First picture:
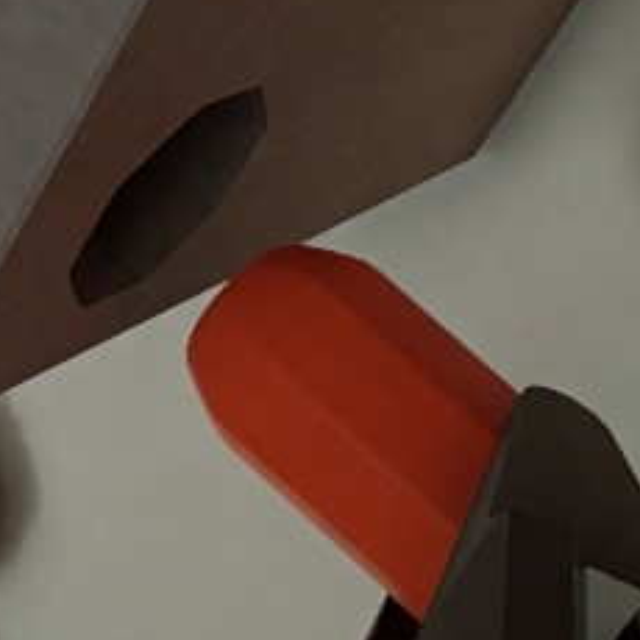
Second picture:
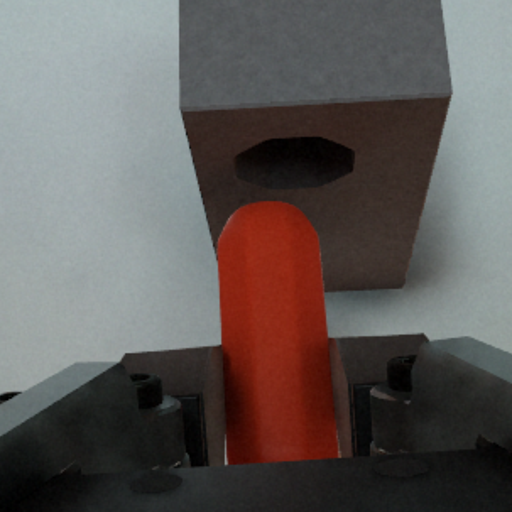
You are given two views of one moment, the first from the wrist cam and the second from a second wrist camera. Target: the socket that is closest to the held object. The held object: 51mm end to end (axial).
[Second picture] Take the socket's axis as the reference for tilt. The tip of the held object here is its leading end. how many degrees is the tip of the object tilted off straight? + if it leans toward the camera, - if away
-4°

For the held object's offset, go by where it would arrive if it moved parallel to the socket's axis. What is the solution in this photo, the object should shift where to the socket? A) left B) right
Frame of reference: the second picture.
B

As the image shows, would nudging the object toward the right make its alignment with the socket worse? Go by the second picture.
No

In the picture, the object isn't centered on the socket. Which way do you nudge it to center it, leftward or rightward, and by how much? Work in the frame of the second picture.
Rightward, 5.4 mm

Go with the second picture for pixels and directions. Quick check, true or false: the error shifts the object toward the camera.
False

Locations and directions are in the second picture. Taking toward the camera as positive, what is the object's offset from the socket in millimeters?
-3.5 mm
